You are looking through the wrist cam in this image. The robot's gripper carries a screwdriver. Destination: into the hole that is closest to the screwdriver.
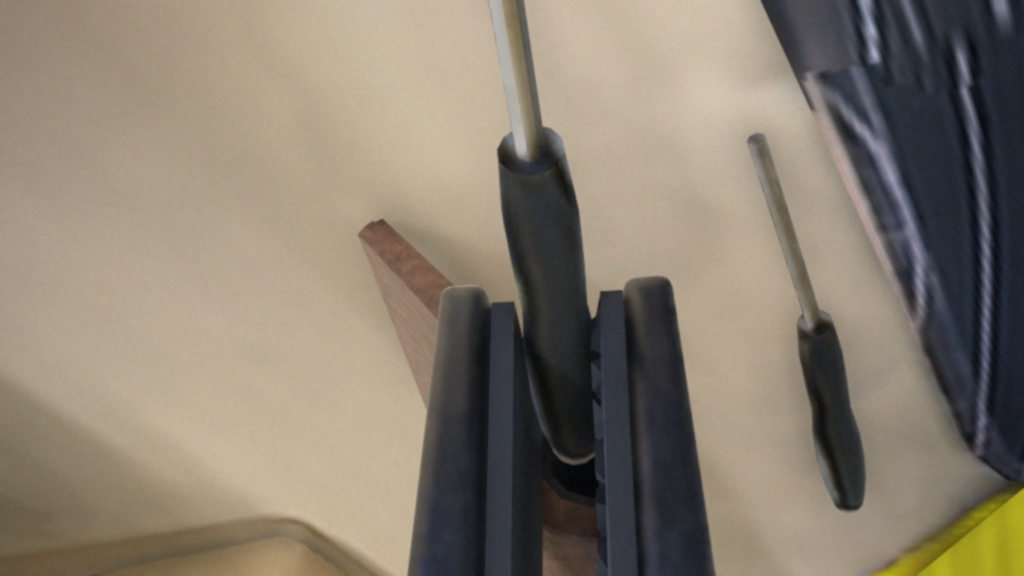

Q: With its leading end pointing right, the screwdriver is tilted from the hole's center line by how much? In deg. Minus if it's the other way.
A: -1
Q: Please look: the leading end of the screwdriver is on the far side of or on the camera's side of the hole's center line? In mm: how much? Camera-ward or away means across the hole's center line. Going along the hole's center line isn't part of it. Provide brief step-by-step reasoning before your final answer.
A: Leading end at [575, 443], hole at [597, 452]
Gap along the axis ≈ 2.8 mm
Pushed straight in, it lands at [578, 457]
Its miss has a component of 1.6 px towards the camera
Scale that way ≈ 7.96 px/mm
Offset = 1.6 / 7.96 = 0.2 mm
So: camera's side, 0.2 mm
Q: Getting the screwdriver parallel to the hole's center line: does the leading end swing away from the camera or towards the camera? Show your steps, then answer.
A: If it were straight, the screwdriver would be seen about 32° from end-on
It's seen about 26° from end-on
Its tail end leans 32 - 26 = 6° towards the camera, so its leading end points away from the camera
So: towards
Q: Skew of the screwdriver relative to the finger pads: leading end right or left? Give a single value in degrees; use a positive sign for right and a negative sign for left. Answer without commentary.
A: 0
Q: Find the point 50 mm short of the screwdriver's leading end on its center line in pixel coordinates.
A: [524, 115]
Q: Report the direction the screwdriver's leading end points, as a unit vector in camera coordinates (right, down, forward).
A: [0.12, 0.57, 0.82]
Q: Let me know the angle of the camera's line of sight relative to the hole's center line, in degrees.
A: 32 deg
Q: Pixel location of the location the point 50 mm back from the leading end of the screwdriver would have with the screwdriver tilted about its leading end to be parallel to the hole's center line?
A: [498, 69]
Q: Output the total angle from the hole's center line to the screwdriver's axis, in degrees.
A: 6 deg
